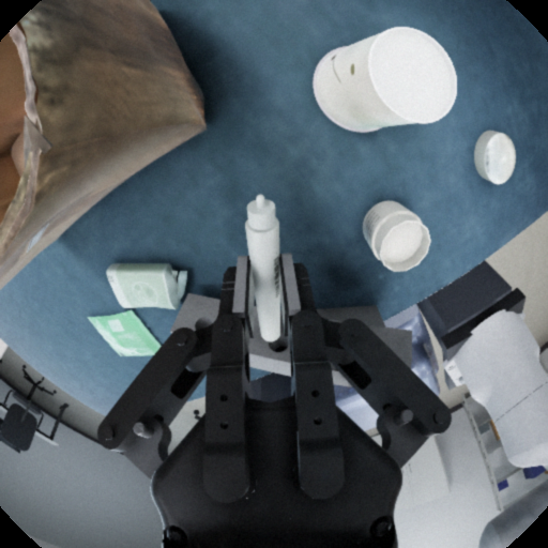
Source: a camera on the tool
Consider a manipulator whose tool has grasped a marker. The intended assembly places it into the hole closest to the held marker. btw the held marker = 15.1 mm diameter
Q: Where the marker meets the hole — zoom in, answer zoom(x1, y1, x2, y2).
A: zoom(220, 270, 330, 380)
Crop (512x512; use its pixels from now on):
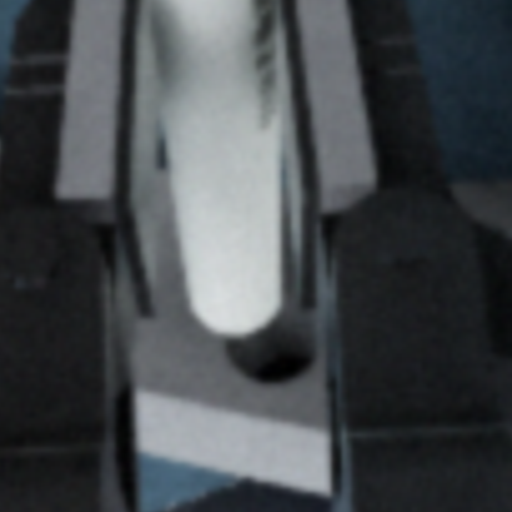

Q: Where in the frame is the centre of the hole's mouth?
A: [273, 337]

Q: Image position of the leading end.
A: [235, 295]

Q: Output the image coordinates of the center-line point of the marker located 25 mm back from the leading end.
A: [229, 220]

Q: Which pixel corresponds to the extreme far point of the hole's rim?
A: [258, 296]

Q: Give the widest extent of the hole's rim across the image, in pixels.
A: 98

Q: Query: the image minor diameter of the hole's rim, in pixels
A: 89

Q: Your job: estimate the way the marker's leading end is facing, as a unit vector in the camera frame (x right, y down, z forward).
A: [0.03, 0.65, 0.76]

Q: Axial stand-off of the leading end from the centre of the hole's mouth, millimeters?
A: 9.7 mm

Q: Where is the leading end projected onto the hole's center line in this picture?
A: [266, 316]

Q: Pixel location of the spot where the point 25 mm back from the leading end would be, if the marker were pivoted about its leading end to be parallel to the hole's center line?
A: [211, 229]

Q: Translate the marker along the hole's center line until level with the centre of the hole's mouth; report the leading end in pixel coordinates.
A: [243, 317]

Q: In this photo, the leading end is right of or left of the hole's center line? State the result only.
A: left

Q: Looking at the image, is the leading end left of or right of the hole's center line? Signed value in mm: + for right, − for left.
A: -3.7

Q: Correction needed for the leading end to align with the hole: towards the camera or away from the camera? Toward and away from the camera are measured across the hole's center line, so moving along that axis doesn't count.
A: towards

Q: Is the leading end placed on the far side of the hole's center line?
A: yes

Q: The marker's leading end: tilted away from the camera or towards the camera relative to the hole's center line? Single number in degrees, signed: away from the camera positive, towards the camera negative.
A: -1
